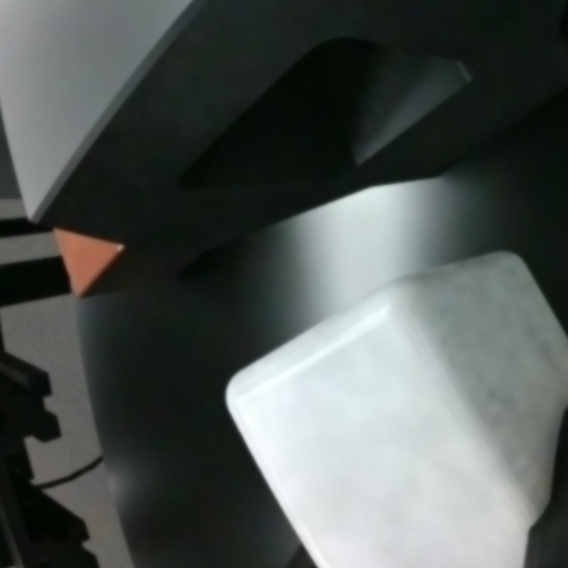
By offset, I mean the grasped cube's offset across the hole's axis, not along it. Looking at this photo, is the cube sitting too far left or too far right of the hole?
It's sitting too far left.
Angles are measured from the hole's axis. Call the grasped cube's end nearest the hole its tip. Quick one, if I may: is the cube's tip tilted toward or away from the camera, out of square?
Away
